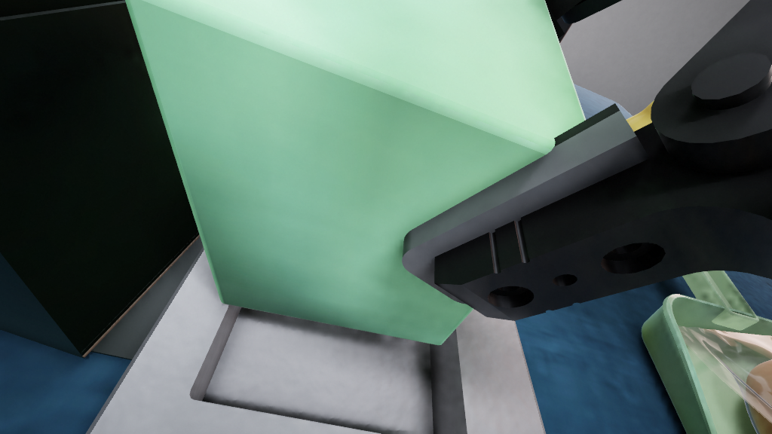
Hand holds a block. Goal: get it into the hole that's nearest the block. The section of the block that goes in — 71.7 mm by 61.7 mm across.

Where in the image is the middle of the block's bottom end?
x=352, y=228

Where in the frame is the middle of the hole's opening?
x=356, y=288

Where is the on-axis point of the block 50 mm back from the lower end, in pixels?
x=385, y=90

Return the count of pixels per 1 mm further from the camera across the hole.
2.6

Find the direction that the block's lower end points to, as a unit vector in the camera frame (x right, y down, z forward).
[-0.22, 0.66, 0.71]

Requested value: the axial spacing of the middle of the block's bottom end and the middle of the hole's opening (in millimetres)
6.4 mm

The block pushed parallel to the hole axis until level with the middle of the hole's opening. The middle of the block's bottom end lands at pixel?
x=348, y=241

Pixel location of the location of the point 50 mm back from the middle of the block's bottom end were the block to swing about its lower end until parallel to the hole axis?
x=406, y=88

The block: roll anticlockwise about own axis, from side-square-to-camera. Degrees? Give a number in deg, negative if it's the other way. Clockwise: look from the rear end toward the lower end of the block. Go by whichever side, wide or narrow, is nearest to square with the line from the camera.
1

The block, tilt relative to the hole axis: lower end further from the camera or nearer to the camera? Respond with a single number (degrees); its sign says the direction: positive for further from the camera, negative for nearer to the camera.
7

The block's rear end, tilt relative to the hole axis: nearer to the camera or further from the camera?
Nearer

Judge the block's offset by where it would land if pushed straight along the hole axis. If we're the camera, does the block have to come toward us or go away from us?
toward us

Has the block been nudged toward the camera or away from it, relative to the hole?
Away from it

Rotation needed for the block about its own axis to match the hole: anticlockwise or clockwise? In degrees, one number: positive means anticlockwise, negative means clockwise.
1

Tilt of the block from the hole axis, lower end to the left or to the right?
Right

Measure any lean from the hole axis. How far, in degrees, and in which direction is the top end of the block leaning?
5° to the left

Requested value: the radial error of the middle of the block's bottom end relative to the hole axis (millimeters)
19.6 mm
